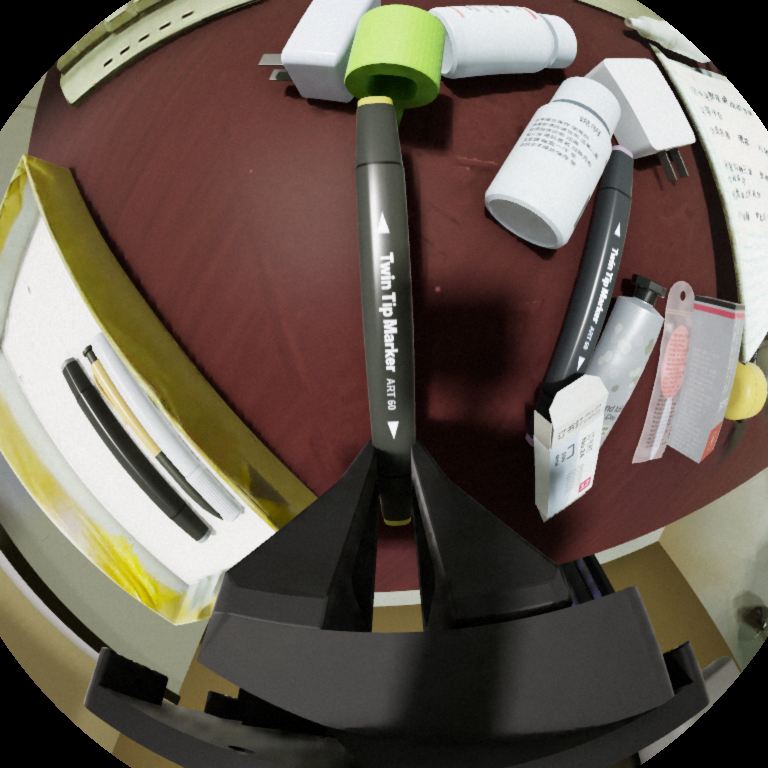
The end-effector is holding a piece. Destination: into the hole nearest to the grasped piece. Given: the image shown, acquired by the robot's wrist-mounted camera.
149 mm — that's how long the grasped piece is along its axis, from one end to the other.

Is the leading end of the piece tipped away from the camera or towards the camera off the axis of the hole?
away

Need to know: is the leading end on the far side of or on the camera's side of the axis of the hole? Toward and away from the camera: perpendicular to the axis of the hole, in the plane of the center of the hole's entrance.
far side

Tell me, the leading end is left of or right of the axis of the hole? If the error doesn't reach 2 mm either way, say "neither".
left

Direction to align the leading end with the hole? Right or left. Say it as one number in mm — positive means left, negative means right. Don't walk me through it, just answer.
-4.1
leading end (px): x=375, y=103
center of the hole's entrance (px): x=391, y=88
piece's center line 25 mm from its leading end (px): x=379, y=169
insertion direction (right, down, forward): [0.13, -0.93, -0.34]
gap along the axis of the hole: 4.8 mm
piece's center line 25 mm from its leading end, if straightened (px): x=364, y=169
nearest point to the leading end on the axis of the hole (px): x=389, y=99
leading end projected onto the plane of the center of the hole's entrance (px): x=377, y=92
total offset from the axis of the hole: 5.7 mm
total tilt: 11 degrees
